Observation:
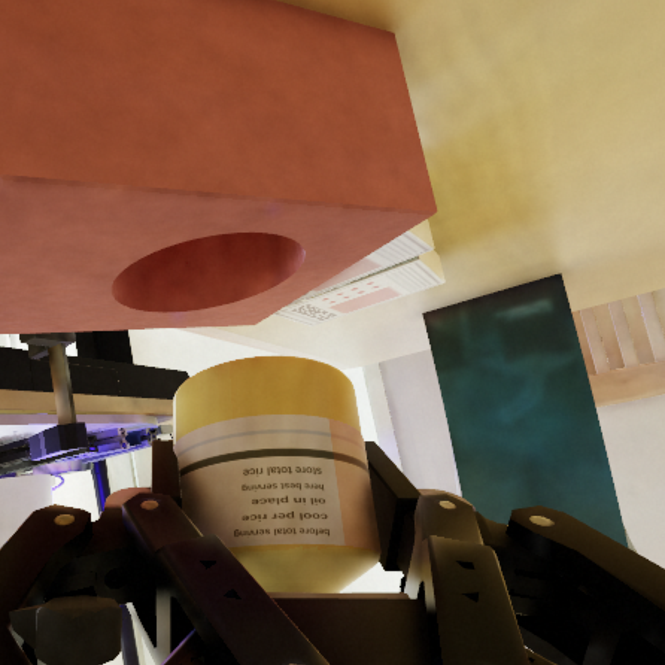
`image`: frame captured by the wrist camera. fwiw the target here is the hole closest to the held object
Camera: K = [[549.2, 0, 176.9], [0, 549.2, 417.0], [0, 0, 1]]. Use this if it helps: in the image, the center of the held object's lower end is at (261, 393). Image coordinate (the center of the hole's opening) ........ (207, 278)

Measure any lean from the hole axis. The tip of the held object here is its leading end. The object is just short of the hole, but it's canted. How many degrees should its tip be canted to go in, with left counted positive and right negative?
+6°
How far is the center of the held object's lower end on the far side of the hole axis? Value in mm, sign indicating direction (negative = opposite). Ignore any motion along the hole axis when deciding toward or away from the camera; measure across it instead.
10.9
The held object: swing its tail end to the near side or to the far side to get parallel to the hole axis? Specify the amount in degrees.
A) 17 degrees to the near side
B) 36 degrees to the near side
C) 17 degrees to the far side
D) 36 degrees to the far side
C
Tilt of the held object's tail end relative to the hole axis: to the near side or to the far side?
near side
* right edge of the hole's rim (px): (305, 257)
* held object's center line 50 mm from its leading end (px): (274, 558)
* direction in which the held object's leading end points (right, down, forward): [-0.01, -0.92, 0.39]
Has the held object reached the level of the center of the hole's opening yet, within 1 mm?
no
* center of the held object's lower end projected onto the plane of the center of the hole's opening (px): (240, 284)
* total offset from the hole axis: 14.4 mm
